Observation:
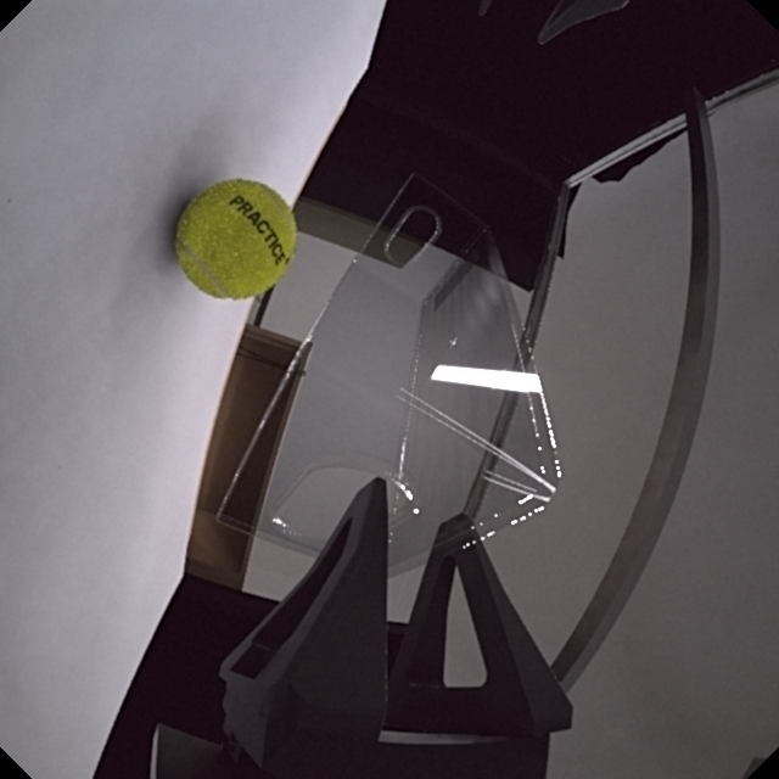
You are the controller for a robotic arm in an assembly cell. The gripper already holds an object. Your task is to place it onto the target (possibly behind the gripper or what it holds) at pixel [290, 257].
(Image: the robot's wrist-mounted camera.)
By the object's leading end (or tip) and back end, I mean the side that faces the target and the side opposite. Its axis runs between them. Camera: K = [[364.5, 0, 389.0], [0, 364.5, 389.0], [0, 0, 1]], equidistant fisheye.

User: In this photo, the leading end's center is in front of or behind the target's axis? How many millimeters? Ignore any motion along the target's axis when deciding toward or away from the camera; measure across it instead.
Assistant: Can't tell exactly from this view: somewhere between 17.0 mm in front and 2.0 mm behind. A closer look or another angle would help.

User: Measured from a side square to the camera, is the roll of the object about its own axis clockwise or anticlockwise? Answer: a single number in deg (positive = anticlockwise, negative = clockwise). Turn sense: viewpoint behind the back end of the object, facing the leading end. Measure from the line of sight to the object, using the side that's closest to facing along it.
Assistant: 28

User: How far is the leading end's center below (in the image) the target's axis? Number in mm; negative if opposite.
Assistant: -0.3

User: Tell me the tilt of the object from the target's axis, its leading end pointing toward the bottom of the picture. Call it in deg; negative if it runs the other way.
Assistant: -11
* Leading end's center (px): [344, 275]
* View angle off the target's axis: 81 deg
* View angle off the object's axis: 90 deg
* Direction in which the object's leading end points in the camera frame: [-0.84, -0.48, -0.26]
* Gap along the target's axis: 30.9 mm
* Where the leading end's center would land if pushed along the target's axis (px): [290, 256]
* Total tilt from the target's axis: 11 deg
